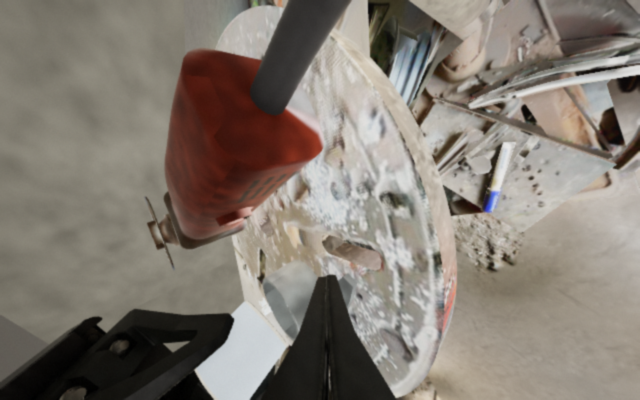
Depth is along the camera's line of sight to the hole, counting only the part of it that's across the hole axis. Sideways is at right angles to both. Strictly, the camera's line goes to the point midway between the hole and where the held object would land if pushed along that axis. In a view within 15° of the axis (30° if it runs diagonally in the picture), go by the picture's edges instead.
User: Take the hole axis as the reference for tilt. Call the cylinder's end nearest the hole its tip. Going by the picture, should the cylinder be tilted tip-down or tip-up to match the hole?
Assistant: tip-down
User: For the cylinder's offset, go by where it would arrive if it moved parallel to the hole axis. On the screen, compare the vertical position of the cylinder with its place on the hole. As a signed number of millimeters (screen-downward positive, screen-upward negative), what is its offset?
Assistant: +1.0 mm
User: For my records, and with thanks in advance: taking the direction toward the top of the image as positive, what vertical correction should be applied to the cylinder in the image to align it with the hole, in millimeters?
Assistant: +1.0 mm
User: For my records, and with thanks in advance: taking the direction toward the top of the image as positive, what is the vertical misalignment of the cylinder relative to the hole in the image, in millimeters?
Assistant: -1.0 mm
